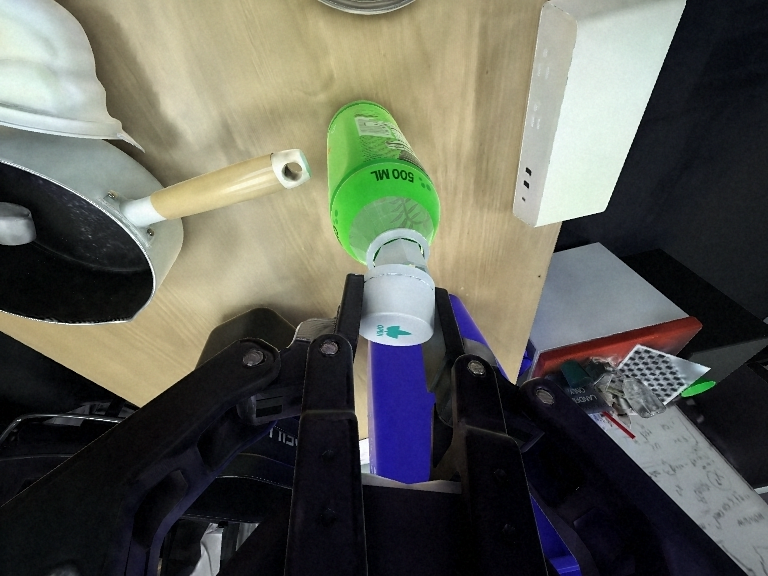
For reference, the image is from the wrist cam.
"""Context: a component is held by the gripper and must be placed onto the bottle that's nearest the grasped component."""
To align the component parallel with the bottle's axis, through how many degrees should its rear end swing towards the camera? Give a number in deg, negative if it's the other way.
12.0
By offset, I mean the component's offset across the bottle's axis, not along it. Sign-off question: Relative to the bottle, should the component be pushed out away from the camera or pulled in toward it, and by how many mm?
Out away from the camera, 9.0 mm
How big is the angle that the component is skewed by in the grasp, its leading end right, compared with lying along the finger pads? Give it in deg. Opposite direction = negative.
0.6
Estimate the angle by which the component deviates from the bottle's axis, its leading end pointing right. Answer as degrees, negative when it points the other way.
17.0
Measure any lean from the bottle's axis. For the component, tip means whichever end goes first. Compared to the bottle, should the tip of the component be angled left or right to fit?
Left.
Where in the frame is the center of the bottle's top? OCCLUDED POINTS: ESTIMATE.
(405,282)
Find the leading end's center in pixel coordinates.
(397,285)
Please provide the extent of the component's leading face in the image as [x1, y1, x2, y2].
[362, 263, 434, 302]
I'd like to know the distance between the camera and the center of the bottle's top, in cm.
13.3 cm
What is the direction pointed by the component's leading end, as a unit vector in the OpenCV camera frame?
[0.10, -0.85, 0.52]
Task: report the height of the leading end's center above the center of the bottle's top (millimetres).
9.7
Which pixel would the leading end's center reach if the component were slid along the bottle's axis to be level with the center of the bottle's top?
(393,270)
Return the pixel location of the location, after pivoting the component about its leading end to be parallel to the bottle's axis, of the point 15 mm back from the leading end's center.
(405,312)
